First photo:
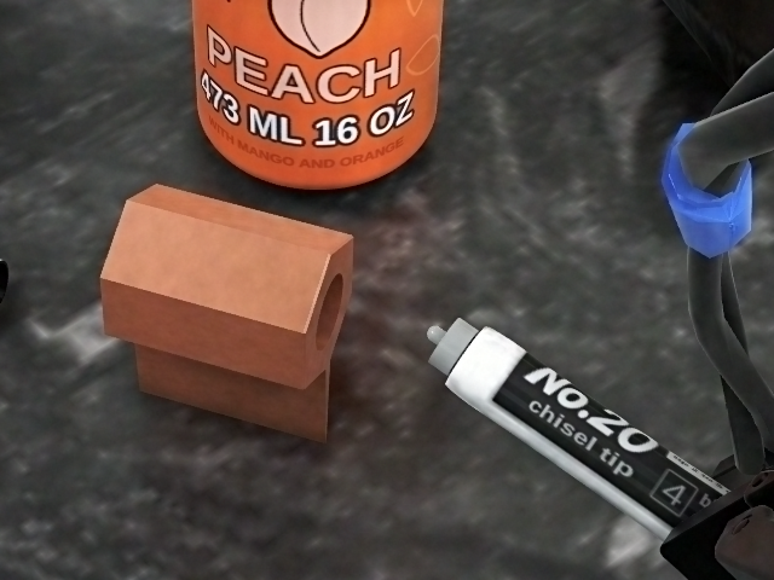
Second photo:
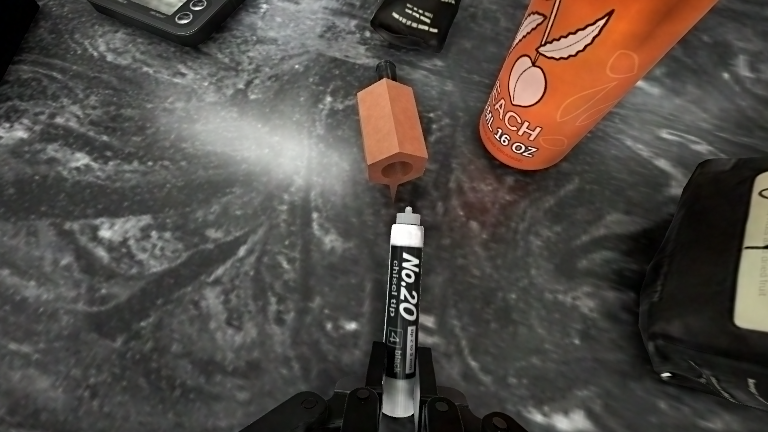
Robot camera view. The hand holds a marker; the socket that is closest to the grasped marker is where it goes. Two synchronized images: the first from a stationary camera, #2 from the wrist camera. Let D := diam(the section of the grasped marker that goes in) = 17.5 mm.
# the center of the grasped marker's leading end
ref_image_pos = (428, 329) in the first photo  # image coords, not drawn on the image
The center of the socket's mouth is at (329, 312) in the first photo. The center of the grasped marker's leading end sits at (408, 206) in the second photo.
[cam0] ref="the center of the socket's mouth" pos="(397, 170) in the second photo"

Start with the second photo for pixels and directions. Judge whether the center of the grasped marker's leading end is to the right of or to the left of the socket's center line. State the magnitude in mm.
2.7 mm right

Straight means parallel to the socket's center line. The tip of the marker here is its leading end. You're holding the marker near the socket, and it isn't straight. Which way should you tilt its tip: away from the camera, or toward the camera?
away

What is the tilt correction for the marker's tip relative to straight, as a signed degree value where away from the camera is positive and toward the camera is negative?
+15°

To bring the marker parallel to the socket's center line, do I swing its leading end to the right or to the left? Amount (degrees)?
14 deg left
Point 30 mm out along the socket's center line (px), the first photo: (454, 346)
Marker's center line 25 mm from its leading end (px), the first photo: (518, 392)
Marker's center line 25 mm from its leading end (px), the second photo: (406, 253)
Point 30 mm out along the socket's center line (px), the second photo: (406, 219)
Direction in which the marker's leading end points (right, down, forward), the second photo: [0.07, -0.99, 0.10]
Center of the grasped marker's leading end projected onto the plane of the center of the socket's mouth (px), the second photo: (401, 169)
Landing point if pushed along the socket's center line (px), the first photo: (333, 303)

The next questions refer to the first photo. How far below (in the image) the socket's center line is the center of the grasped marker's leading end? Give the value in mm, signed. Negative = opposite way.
-2.2

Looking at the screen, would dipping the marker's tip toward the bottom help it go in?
Yes

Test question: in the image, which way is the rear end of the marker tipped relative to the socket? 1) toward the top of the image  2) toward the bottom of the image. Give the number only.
2
